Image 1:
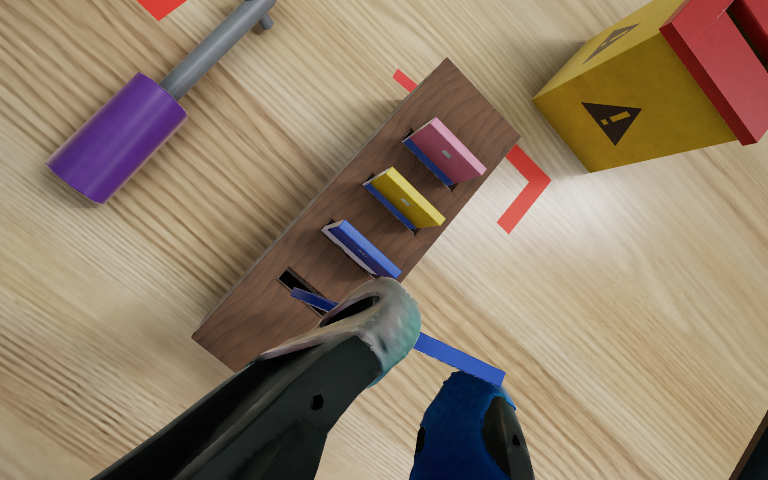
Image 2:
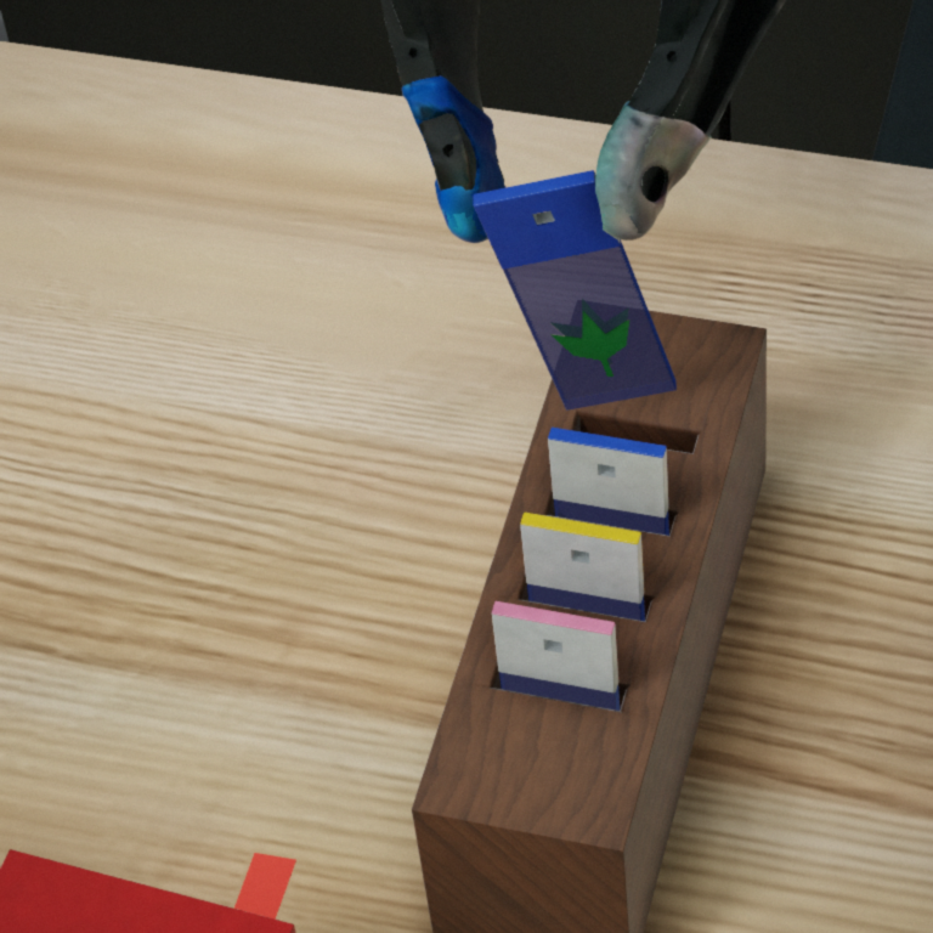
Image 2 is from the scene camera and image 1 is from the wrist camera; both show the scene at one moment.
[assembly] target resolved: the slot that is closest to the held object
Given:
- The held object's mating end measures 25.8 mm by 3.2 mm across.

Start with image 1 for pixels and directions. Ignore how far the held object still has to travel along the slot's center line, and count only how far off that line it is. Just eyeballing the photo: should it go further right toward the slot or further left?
It should go further left.

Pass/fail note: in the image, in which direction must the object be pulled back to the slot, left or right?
Left

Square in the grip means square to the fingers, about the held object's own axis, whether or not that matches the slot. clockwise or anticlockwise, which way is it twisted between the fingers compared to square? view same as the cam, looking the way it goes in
anticlockwise

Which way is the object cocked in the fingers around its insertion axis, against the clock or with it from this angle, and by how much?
Against the clock, 15°

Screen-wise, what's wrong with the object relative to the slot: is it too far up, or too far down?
It's too far down on the screen.

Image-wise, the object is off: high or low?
Low

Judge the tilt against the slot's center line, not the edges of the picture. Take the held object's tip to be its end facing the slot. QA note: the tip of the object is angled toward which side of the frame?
Left

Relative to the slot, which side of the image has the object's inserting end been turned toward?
Left

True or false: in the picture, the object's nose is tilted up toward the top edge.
True

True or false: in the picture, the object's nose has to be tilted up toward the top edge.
False

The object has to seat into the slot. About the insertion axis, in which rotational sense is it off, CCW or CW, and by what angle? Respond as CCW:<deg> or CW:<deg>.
CCW:16

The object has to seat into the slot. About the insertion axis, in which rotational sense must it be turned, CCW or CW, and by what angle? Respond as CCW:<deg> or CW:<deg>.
CW:16

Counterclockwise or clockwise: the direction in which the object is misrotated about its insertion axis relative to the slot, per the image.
counterclockwise
